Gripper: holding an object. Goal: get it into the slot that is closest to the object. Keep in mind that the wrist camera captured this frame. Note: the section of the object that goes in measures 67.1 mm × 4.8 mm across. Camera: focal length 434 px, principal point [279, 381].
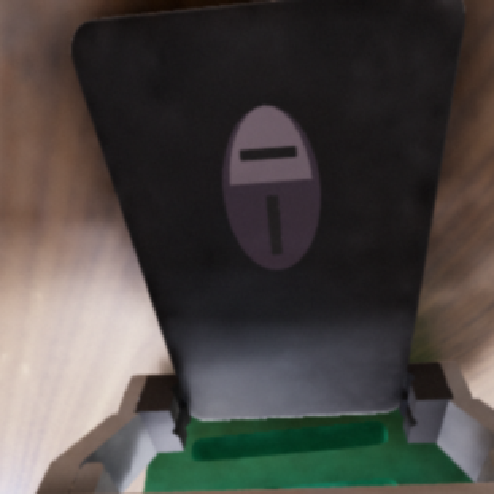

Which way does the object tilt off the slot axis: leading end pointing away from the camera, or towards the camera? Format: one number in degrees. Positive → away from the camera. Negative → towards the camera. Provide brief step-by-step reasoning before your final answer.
Leading end at [294, 414]
50 mm back along its center line: [282, 274]
If it were straight, that would be at [269, 301]
The difference has a component of 26.6 px away from the camera
At about 2.95 px/mm, that's 26.6 / 2.95 = 9.0 mm
Its rear end leans asin(9.0 / 50) = 10° that way, so its leading end points towards the camera
=> -10

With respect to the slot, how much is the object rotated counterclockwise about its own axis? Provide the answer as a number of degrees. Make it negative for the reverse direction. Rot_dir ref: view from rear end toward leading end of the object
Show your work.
Across its leading end, its midline runs from [198, 418] to [393, 409]
Matched to the slot, that would run from [197, 420] to [393, 407]
So it's rolled about 1° clockwise
=> -1

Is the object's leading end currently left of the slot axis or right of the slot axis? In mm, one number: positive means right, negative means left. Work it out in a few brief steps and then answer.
Leading end at [294, 414], slot at [287, 441]
Gap along the axis ≈ 22.7 mm
Pushed straight in, it lands at [301, 445]
Its miss has a component of 12.9 px right
Scale that way ≈ 2.75 px/mm
Offset = 12.9 / 2.75 = 4.7 mm
=> 4.7

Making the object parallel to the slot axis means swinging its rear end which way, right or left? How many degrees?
Left, 6°

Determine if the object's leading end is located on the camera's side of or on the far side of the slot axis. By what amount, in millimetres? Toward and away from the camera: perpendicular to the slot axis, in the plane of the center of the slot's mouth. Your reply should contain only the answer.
Camera's side, 3.1 mm

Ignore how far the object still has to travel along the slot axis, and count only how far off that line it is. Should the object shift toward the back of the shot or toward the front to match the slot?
Toward the back
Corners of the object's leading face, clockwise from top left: [199, 413], [392, 404], [394, 414], [197, 423]
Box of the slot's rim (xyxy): [191, 421, 386, 461]
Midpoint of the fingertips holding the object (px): [292, 380]
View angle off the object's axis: 42°
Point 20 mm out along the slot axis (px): [279, 413]
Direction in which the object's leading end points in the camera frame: [0.08, 0.72, 0.69]
